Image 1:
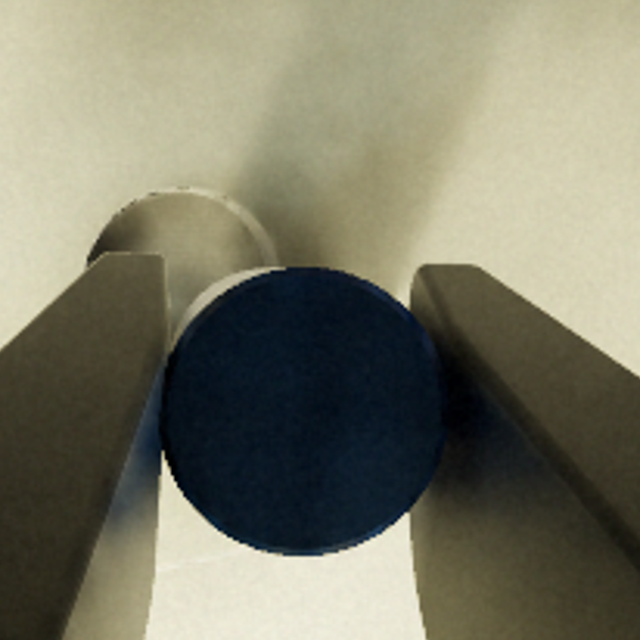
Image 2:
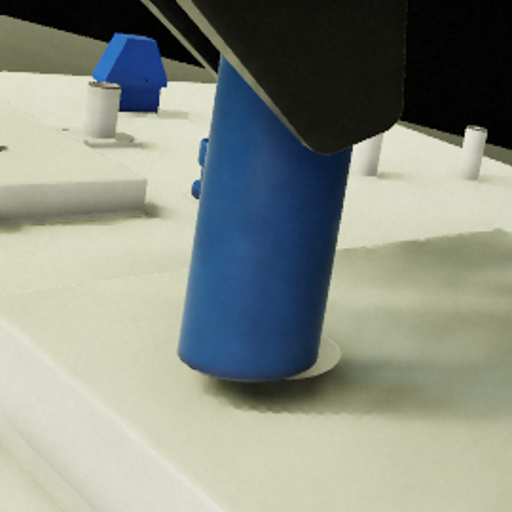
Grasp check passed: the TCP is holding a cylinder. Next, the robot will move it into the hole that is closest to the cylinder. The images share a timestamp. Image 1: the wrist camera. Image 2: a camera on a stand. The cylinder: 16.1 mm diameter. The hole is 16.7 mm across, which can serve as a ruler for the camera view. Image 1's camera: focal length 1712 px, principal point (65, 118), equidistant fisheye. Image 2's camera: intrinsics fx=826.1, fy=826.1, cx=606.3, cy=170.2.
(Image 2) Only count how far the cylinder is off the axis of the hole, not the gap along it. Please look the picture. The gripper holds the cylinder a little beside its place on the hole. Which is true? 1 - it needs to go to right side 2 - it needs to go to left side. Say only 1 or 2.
1

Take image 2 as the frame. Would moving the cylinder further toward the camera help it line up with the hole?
No

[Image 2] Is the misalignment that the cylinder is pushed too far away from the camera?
No

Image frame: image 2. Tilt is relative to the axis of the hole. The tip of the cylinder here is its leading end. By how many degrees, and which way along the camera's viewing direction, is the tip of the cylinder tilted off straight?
4° toward the camera
